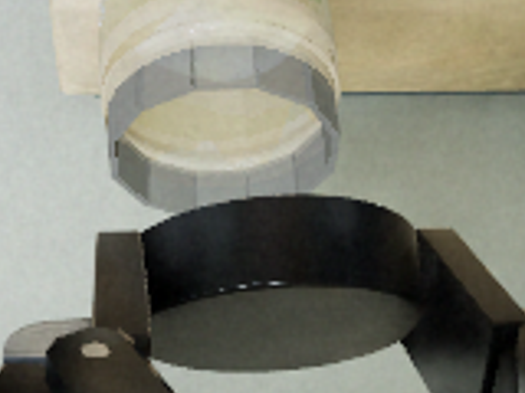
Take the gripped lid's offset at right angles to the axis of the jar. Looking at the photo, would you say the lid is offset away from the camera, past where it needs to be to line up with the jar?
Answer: No

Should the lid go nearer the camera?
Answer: No

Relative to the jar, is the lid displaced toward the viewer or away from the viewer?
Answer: Toward the viewer

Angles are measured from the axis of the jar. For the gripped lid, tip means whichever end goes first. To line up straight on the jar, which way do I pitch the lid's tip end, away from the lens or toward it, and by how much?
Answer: Away from the lens, 9°

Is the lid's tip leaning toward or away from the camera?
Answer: It's leaning toward the camera.

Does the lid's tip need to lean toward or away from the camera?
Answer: It needs to lean away from the camera.

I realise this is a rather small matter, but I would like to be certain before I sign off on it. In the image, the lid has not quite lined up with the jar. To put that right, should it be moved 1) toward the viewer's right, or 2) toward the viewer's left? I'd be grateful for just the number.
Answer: 2

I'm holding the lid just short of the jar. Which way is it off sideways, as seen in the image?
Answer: Right.

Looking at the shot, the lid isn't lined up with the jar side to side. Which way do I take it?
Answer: Left
